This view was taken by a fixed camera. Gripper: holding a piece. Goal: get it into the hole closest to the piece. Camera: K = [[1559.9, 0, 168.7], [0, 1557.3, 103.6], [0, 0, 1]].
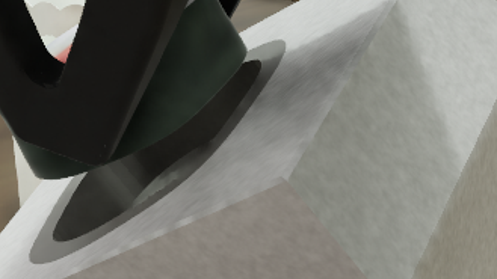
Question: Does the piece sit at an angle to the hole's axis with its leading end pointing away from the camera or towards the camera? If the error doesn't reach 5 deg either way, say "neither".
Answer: neither
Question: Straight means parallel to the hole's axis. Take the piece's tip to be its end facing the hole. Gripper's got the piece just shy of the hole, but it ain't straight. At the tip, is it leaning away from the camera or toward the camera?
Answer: Away
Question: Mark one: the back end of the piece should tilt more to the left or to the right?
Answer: left
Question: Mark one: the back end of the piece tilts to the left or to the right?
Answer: right
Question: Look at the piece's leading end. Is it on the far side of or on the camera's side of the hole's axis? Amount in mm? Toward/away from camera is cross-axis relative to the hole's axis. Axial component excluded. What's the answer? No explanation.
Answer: 0.9 mm to the camera's side
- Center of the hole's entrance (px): [154, 147]
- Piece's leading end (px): [141, 113]
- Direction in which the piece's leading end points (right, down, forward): [0.47, 0.84, 0.27]
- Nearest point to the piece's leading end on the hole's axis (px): [131, 120]
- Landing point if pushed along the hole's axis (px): [164, 141]
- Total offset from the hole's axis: 2.0 mm
